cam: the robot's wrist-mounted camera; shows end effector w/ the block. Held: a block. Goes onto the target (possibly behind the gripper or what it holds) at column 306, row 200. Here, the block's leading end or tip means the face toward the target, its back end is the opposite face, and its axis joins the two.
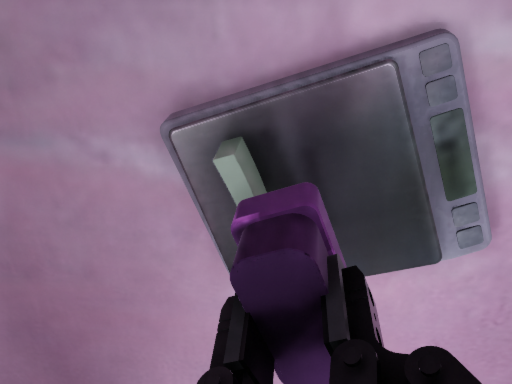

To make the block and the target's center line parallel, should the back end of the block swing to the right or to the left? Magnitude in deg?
0 deg
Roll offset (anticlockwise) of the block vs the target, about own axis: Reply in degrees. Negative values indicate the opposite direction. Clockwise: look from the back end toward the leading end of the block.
+1
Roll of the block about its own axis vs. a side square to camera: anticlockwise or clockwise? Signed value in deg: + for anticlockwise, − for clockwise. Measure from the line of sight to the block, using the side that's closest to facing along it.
+23
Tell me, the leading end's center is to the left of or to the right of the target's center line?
left
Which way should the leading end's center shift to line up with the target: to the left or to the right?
right
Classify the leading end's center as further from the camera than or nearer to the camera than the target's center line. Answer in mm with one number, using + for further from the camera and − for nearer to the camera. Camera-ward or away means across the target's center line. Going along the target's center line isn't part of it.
+8
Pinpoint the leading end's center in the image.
(300, 255)
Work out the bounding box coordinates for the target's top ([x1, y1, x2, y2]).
[160, 56, 444, 302]
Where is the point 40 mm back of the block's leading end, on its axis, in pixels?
(295, 327)
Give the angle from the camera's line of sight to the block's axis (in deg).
36 deg
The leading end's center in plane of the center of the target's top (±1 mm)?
no
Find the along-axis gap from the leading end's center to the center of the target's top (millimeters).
30 mm
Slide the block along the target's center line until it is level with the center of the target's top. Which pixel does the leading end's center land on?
(303, 216)
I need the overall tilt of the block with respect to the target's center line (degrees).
1 deg
